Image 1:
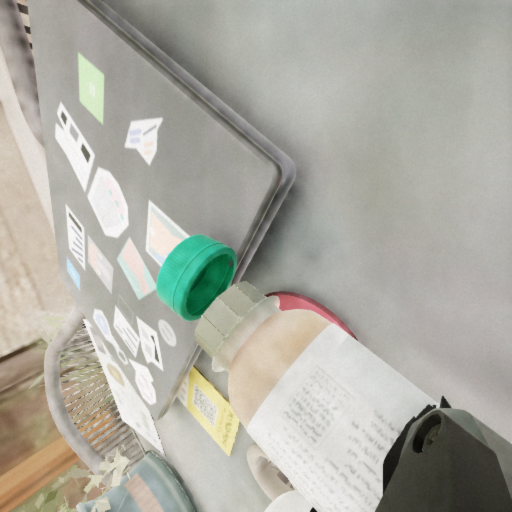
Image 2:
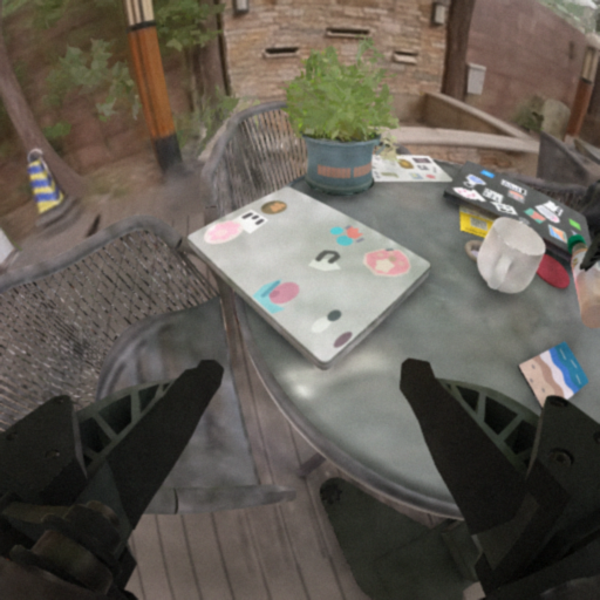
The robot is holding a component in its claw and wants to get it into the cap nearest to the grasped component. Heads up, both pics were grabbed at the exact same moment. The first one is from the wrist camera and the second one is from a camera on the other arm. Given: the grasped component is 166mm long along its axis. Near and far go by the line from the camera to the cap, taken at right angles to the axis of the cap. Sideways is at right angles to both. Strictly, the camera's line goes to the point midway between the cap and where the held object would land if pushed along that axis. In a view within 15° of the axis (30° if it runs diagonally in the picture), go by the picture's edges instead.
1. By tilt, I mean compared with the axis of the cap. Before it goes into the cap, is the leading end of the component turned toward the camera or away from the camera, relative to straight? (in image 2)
away
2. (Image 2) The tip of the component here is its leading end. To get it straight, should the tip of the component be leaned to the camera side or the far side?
Lean it 7.8° to the camera side.
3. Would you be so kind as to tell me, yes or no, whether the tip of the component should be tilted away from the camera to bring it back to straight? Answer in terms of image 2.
No
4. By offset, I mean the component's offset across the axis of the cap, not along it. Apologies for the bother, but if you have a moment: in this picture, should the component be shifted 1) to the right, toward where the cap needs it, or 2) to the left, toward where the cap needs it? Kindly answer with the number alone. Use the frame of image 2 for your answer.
2
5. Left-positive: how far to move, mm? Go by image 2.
5 mm
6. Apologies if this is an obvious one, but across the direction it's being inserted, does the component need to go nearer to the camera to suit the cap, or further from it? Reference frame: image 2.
further
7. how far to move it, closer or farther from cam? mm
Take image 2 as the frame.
farther, 7 mm
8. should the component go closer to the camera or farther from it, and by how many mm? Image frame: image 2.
farther from the camera, 7 mm
